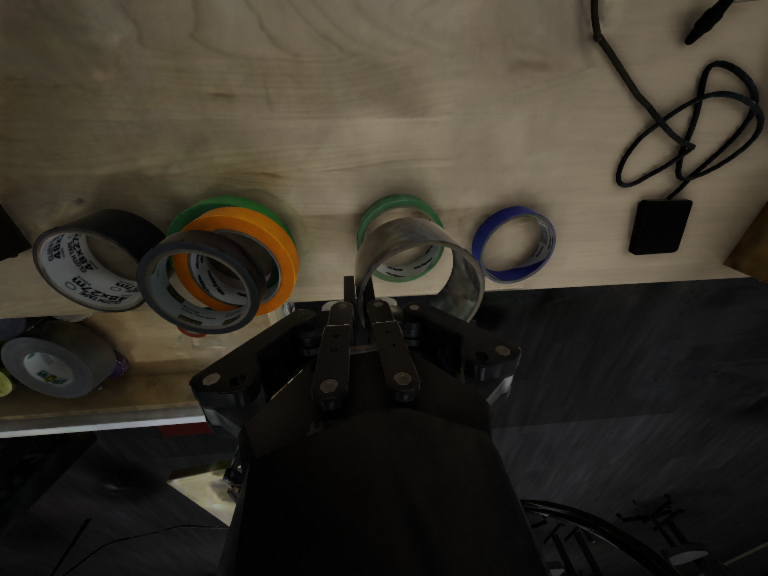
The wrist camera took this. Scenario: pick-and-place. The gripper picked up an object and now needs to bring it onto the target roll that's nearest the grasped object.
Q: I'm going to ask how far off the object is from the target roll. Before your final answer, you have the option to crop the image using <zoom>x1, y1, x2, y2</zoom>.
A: <zoom>320, 130, 550, 360</zoom>
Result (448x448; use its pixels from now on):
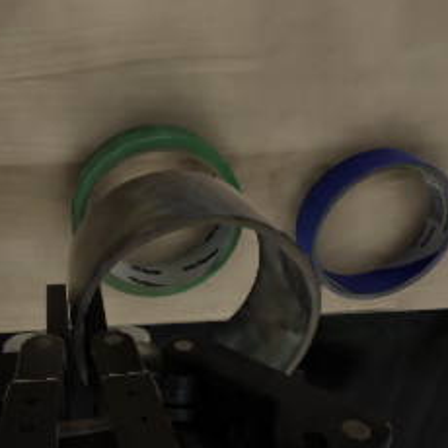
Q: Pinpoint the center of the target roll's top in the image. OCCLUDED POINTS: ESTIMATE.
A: [158, 224]
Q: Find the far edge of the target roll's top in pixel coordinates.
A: [181, 294]
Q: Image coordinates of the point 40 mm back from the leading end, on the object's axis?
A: [190, 320]
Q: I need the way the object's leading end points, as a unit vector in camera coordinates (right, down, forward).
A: [-0.14, -0.49, 0.86]
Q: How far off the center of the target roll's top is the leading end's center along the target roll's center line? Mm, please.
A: 74 mm
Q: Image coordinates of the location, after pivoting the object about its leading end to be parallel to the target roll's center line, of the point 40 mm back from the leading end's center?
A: [183, 325]
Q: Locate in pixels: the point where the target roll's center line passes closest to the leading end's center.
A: [183, 297]
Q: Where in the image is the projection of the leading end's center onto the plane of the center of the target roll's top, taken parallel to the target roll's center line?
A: [144, 200]
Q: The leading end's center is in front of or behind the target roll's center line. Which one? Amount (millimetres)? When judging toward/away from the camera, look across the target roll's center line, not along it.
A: In front, 16 mm
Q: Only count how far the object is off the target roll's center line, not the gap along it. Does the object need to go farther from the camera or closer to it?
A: Farther from the camera, by 16 mm.
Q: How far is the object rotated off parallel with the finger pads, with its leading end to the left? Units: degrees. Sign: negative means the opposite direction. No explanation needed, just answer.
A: +1
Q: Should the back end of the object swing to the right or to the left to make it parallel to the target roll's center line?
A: Left
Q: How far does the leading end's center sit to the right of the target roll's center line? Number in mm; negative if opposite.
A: -3
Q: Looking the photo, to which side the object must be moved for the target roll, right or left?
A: Right
